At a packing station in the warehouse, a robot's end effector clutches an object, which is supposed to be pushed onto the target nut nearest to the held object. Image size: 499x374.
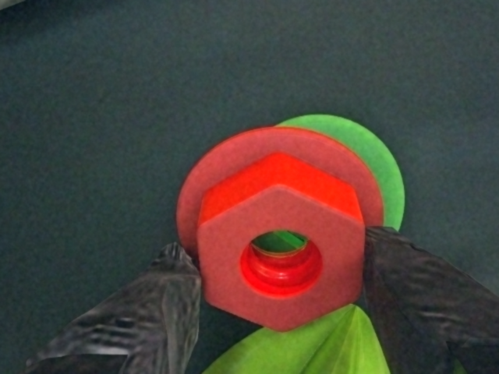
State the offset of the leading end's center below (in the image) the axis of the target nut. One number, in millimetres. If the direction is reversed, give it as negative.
0.5
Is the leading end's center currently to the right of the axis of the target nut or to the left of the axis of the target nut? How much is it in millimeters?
7.8 mm left
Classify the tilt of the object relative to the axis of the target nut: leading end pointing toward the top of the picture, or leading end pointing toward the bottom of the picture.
up
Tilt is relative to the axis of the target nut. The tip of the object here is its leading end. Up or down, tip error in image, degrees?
Up 21°
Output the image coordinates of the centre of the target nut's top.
x=317, y=202
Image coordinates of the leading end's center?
x=279, y=218
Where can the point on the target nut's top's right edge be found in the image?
x=406, y=203
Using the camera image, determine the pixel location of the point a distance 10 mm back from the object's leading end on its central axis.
x=280, y=253
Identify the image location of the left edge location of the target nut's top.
x=229, y=202
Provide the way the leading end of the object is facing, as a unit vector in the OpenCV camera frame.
[0.03, -0.48, 0.88]
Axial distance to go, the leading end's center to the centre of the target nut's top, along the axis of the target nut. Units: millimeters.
Hard to tell from nearly end-on: probably 6 to 17 mm. A side view would settle it.
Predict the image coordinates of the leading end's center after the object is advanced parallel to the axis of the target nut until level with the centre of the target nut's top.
x=278, y=204
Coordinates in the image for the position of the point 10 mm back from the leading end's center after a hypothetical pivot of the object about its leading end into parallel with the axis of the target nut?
x=280, y=231
